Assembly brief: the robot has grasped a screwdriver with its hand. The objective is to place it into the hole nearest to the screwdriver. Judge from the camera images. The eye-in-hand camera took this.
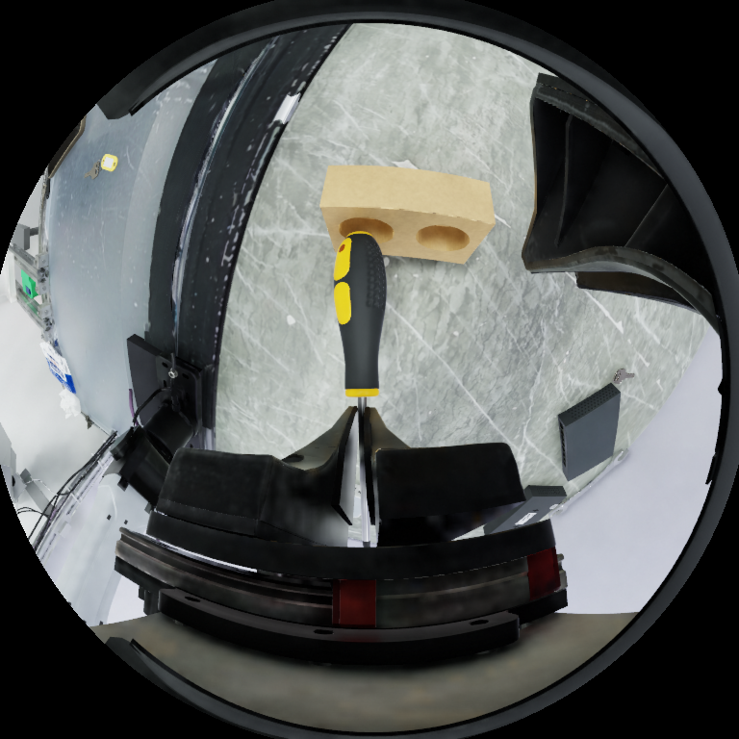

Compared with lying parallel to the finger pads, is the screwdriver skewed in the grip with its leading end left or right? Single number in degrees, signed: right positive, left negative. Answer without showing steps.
0

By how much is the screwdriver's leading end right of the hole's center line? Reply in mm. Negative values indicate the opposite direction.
-4.0

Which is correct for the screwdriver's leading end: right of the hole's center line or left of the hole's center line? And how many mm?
Left, 4.0 mm

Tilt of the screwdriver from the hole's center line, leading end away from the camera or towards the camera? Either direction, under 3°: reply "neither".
Away

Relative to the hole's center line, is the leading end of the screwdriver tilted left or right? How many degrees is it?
Left, 5°

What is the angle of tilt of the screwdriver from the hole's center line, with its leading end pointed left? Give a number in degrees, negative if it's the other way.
5
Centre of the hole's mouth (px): [366, 231]
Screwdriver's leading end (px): [359, 237]
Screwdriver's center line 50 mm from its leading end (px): [360, 308]
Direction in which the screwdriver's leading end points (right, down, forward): [-0.02, -1.00, 0.09]
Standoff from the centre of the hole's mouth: 3.9 mm
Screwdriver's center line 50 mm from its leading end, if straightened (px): [352, 310]
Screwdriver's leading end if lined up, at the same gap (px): [365, 236]
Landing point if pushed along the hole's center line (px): [360, 232]
